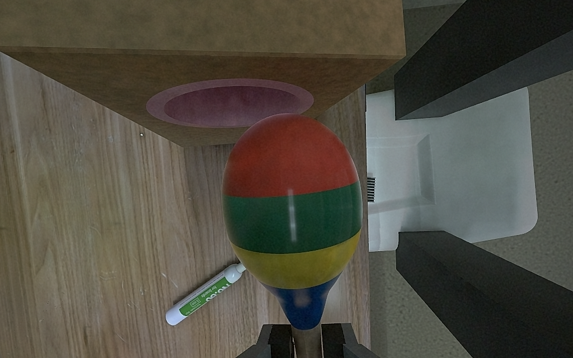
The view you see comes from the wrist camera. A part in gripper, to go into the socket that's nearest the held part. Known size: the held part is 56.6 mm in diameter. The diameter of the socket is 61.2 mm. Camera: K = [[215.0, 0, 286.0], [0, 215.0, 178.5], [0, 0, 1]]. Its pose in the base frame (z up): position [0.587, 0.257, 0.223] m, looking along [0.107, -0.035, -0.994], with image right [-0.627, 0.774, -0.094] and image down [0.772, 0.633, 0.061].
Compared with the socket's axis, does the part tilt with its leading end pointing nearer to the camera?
yes
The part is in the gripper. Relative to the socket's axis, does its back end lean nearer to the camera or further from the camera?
further
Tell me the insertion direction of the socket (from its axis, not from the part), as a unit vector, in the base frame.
[-0.70, -0.71, 0.00]
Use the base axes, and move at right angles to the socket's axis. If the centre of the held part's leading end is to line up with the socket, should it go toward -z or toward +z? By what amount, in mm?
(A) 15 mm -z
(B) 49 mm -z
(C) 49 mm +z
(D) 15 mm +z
A
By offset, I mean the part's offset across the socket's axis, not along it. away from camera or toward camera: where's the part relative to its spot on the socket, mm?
toward camera, 19 mm
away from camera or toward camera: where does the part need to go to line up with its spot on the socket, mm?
away from camera, 19 mm
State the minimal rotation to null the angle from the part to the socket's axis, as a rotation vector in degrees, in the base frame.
[4, -4, 0]
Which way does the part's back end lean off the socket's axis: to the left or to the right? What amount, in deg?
right, 1 degree
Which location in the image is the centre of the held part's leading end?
(281, 114)
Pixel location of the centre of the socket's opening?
(236, 111)
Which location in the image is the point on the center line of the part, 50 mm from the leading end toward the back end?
(295, 232)
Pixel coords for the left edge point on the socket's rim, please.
(169, 116)
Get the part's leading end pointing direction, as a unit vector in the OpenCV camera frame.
[-0.12, -0.98, -0.16]
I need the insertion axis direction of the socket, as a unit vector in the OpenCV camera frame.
[-0.11, -0.99, -0.05]
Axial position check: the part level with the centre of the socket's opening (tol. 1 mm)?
no
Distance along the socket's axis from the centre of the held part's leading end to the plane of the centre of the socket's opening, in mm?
8 mm
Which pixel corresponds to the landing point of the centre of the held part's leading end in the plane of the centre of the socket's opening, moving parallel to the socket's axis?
(279, 94)
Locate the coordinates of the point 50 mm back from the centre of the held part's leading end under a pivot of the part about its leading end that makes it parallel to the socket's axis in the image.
(294, 237)
